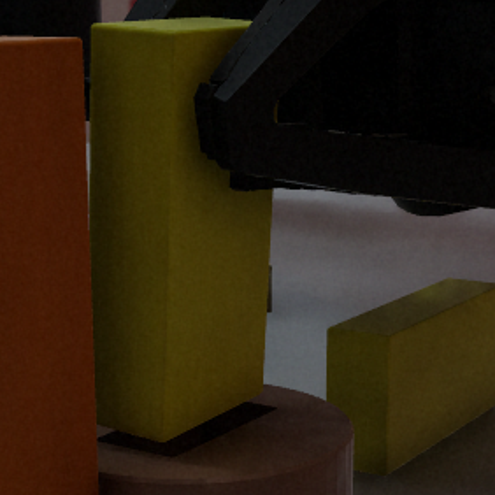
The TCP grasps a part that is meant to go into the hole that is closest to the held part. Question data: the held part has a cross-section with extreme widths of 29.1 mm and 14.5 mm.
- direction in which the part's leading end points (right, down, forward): [-0.04, 0.94, 0.32]
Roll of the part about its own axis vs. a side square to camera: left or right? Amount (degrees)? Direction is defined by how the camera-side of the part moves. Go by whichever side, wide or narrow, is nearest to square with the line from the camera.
34 degrees left
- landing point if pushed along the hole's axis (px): [178, 427]
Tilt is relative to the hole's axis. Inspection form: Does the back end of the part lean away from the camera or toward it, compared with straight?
The back end leans 3° toward the camera.
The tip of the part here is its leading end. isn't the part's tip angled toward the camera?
no
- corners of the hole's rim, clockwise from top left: [92, 440], [203, 393], [279, 407], [173, 457]
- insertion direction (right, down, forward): [0.00, 0.96, 0.28]
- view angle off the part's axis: 70 degrees
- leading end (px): [178, 408]
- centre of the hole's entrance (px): [189, 423]
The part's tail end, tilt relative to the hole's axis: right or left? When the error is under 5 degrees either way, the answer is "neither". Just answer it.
neither
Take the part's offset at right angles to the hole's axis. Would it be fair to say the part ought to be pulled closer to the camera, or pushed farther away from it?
pushed
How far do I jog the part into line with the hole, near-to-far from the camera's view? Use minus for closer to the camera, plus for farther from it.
+1.9 mm
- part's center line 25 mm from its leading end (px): [183, 254]
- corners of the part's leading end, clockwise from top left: [85, 423], [191, 376], [264, 394], [163, 444]
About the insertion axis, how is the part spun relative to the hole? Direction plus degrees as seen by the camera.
CCW 2°
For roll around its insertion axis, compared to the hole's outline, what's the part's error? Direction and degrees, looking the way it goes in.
Counterclockwise 2°
